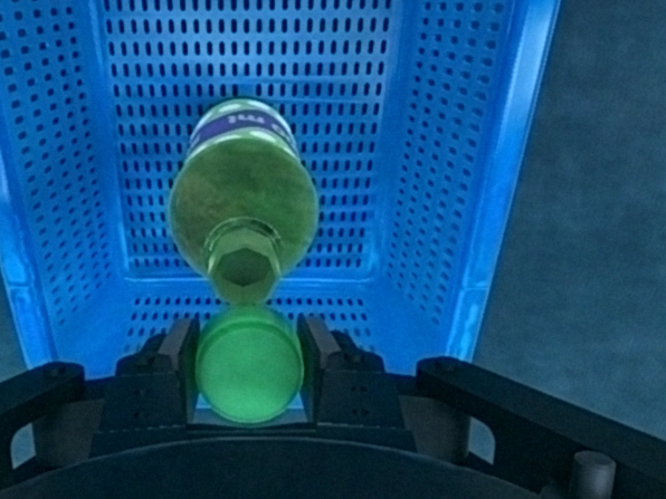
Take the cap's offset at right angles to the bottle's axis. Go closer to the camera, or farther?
Closer.
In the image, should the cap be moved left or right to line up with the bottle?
Left
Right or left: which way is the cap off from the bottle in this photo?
It's off to the right.
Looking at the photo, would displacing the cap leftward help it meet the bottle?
Yes
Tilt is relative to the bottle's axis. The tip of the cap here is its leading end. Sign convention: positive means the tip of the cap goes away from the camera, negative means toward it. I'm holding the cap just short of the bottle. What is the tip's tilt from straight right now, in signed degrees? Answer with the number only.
15
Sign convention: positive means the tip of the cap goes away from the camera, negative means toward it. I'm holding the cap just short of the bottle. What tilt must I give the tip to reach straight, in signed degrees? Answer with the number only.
-15
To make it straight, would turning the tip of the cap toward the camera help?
Yes
